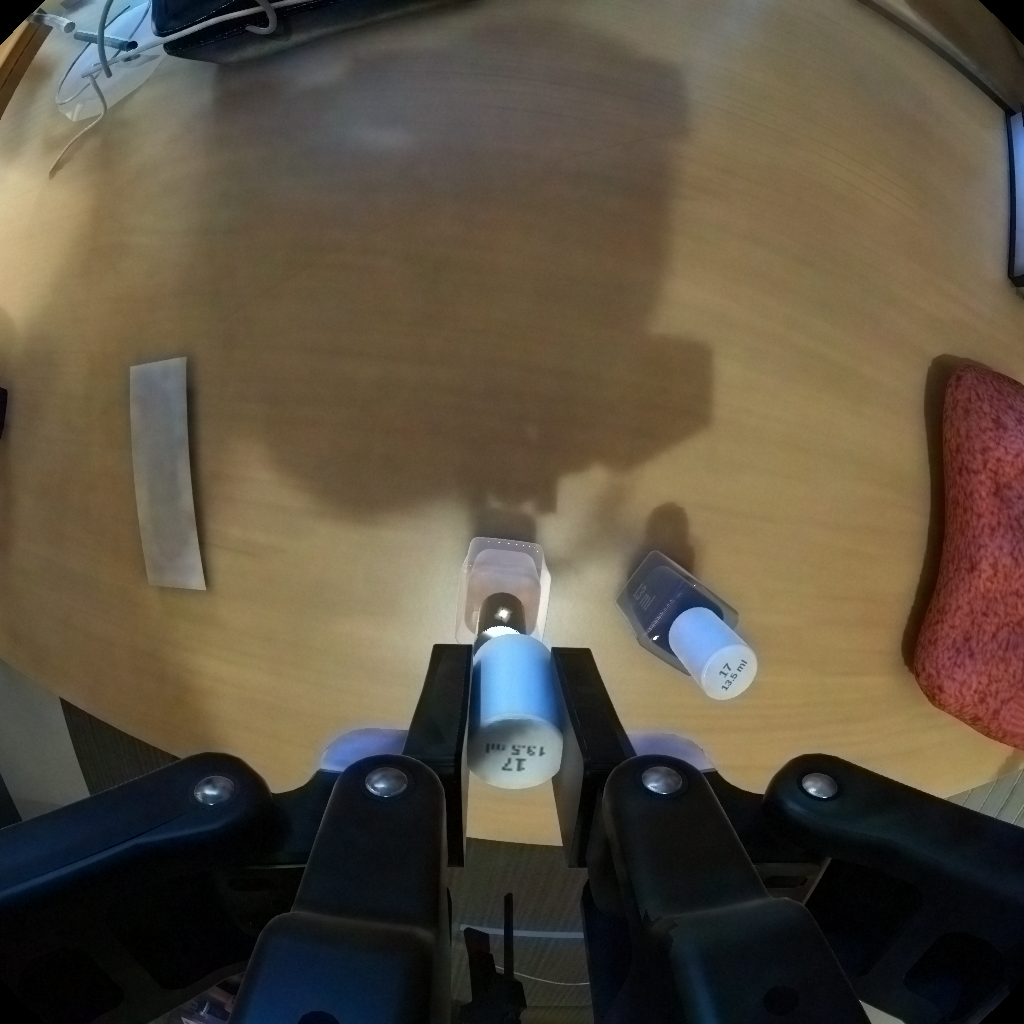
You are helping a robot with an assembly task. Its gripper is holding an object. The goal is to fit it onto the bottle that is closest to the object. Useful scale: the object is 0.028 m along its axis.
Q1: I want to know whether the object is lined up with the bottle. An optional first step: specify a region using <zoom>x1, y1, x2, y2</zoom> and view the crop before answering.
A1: <zoom>420, 520, 670, 770</zoom>
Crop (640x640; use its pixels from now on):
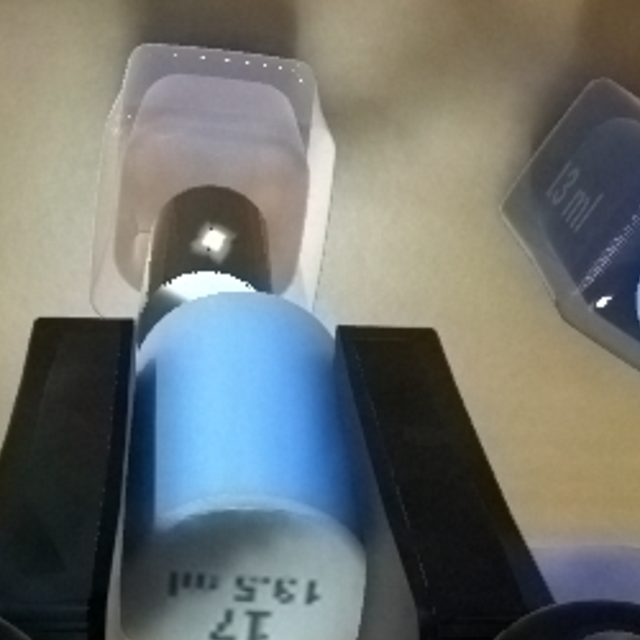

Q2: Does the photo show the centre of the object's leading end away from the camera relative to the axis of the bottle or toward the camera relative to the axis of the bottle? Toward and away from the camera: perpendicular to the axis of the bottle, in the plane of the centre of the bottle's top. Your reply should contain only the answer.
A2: toward

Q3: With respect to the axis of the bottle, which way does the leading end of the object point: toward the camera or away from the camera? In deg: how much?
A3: toward, 3°

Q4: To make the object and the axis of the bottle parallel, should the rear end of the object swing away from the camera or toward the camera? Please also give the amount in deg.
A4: toward, 3°

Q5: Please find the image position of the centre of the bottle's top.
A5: (206, 337)

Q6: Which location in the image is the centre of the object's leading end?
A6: (239, 382)

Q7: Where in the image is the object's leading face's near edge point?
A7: (240, 288)

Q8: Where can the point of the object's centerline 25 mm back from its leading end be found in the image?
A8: (243, 578)

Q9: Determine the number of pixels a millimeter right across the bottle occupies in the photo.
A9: 10.9

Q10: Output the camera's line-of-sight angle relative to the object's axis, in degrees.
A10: 31°

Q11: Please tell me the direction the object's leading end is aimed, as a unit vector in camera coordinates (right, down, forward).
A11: [-0.01, -0.21, 0.98]

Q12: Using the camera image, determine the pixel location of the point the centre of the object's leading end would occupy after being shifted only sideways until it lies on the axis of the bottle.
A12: (203, 408)

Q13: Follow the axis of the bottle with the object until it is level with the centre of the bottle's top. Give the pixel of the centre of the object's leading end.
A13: (237, 313)
